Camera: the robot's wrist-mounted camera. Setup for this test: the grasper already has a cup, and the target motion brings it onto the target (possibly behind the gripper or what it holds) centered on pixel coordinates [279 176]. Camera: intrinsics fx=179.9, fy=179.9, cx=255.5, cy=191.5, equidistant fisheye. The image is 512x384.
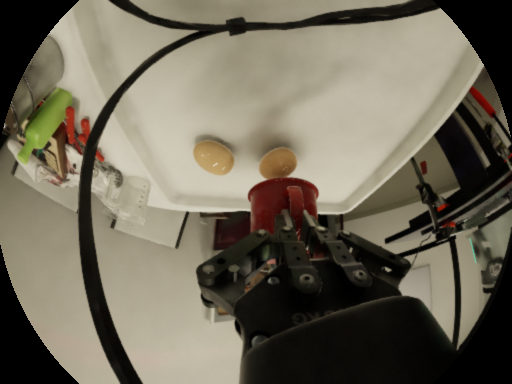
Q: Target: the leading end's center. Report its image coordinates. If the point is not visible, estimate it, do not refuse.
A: (283, 195)

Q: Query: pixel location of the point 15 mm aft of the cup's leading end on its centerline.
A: (283, 205)

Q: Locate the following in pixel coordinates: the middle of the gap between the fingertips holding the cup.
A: (292, 218)

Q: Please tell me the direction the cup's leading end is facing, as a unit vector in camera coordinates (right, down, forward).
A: [0.02, -0.88, 0.48]

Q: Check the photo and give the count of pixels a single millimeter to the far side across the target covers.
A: 0.4

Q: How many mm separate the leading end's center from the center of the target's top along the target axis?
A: 30.9 mm

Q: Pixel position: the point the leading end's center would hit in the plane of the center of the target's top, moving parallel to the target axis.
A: (281, 175)

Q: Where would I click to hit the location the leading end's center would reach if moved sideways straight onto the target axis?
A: (280, 196)

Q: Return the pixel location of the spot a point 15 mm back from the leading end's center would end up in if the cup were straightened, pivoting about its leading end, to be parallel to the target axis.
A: (283, 205)

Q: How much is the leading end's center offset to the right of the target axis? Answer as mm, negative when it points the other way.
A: 3.0

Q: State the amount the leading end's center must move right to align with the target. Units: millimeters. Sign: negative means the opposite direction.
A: -3.0

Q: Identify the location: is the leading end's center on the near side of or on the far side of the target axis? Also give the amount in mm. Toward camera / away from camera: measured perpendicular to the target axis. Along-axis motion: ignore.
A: Unclear from this view: somewhere between 7.0 mm to the near side and 4.0 mm to the far side. A closer look or another angle would help.
